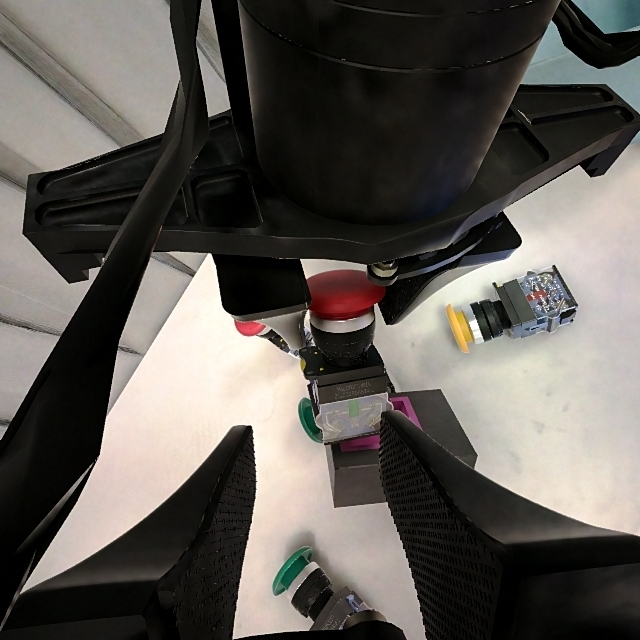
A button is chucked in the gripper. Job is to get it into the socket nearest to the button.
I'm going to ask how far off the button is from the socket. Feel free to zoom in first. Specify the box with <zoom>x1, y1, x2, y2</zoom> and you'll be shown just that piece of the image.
<zoom>160, 270, 470, 580</zoom>
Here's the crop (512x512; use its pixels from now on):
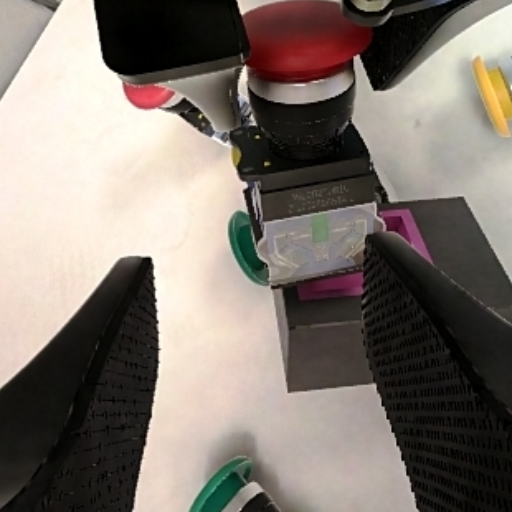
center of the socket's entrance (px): [358, 250]
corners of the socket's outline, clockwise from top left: [296, 224], [400, 215], [427, 280], [310, 291]
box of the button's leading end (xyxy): [253, 209, 378, 290]
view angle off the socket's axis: 45°
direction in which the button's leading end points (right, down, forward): [0.08, 0.89, 0.45]
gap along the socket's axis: 15 mm
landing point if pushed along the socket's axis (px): [311, 280]
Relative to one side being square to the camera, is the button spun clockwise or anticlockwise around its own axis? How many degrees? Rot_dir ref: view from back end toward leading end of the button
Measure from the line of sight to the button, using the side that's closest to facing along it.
12° anticlockwise
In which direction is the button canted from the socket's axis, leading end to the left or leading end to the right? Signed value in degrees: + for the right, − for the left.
5
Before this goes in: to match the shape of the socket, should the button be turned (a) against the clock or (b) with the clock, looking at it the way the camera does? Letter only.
b
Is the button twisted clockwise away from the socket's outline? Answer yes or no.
No
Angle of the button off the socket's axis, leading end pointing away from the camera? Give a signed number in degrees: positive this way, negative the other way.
-3
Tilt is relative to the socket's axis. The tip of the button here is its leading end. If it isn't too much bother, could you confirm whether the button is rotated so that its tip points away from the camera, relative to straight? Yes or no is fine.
No
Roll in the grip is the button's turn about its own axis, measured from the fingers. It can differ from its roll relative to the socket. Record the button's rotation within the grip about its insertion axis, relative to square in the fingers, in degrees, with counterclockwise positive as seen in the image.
-5°
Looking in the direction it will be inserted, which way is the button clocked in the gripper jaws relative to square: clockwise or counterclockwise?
Clockwise
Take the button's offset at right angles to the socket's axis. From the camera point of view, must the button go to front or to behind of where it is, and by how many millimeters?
To behind, 15 mm
